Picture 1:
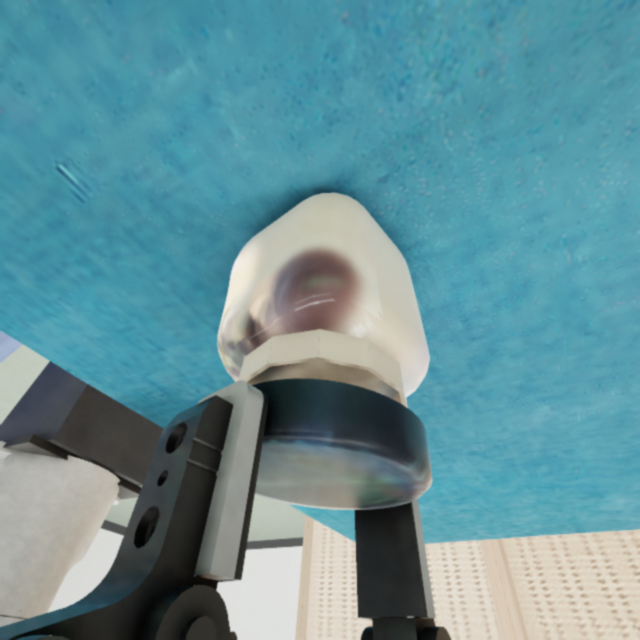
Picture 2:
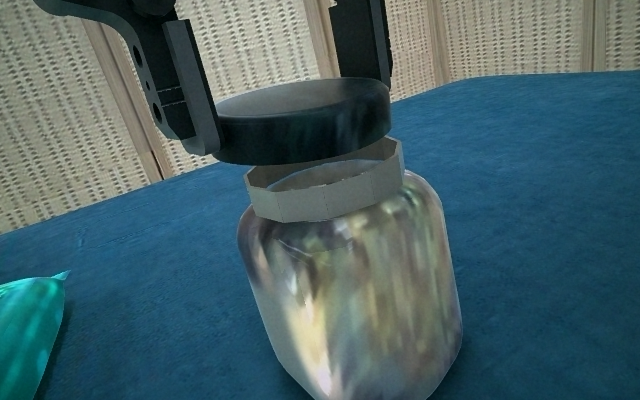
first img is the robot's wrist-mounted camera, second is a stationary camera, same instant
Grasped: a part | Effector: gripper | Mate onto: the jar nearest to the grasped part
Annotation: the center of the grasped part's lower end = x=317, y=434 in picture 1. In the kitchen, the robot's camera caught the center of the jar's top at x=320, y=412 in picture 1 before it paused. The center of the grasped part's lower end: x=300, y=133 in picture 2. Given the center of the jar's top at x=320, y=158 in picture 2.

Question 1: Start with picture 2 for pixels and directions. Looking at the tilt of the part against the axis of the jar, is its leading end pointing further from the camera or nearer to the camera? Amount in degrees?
Further, 3°

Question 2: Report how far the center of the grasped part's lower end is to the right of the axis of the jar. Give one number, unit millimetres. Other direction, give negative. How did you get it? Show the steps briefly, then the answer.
Leading end at x=300, y=133, jar at x=320, y=158
Gap along the axis ≈ 11.0 mm
Pushed straight on, it lands at x=307, y=161
Its miss has a component of 13.7 px to the left
Scale that way ≈ 2.61 px/mm
Offset = 13.7 / 2.61 = 5.2 mm
Final answer: -5.2

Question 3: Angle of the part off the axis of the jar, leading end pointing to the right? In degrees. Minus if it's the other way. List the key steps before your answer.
Leading end at x=300, y=133
10 mm back along its center line: x=295, y=107
If it were straight, that would be at x=294, y=107
The difference has a component of 1.8 px to the right
At about 2.76 px/mm, that's 1.8 / 2.76 = 0.7 mm
Its tail end leans asin(0.7 / 10) = 4° that way, so its leading end points to the left
Final answer: -4

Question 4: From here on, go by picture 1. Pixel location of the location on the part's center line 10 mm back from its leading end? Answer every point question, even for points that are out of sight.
x=313, y=466

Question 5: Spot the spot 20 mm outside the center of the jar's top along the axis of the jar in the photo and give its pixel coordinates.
x=316, y=469

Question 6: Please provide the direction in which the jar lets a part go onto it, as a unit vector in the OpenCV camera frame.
[0.06, -0.71, 0.71]

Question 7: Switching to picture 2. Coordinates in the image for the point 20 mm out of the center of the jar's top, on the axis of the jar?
x=308, y=106

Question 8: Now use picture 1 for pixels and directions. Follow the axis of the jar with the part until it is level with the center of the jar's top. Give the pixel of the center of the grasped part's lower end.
x=319, y=404

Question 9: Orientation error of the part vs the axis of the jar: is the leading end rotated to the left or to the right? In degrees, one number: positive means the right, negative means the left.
3

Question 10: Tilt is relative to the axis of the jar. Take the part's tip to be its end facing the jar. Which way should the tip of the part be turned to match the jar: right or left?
Left
